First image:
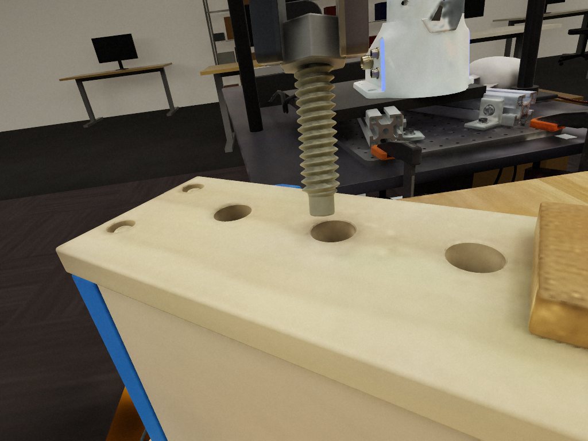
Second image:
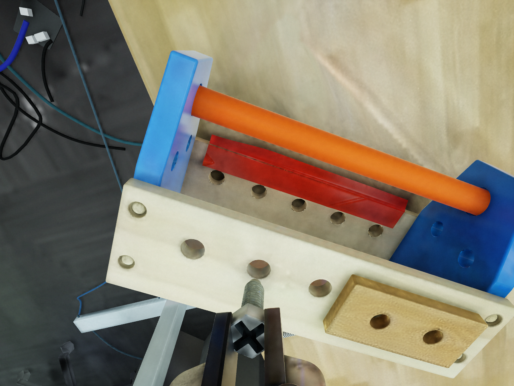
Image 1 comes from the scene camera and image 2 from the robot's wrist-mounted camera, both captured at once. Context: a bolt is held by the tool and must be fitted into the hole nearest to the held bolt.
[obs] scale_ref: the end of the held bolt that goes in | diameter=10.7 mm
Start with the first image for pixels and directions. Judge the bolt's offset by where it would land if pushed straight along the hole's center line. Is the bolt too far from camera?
No

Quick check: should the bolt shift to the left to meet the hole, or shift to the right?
It should shift to the right.

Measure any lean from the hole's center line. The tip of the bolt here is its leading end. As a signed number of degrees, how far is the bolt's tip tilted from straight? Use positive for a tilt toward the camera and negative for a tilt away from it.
+17°

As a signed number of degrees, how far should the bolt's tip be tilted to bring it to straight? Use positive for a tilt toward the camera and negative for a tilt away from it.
-17°
